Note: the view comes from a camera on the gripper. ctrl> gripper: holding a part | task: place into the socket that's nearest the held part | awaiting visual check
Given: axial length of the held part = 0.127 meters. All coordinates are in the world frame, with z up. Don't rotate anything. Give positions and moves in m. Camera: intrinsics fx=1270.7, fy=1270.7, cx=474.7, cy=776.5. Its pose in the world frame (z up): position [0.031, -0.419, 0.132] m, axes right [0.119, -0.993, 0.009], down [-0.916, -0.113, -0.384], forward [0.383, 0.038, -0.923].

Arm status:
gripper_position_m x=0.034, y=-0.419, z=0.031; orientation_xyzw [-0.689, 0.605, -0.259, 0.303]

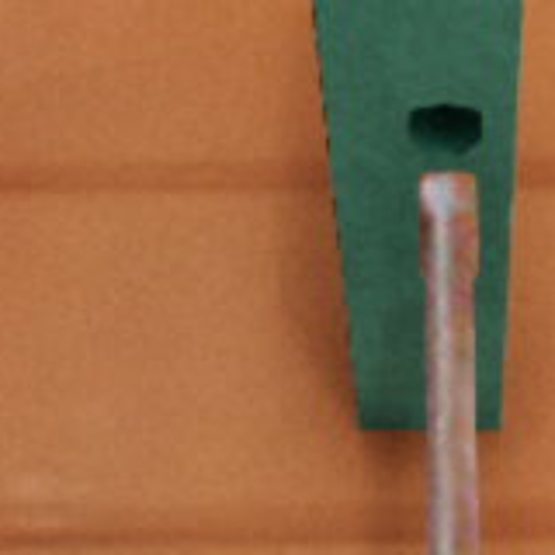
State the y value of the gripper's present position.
-0.419
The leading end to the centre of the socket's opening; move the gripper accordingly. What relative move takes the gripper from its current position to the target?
x=0.008, y=0.001, z=-0.002
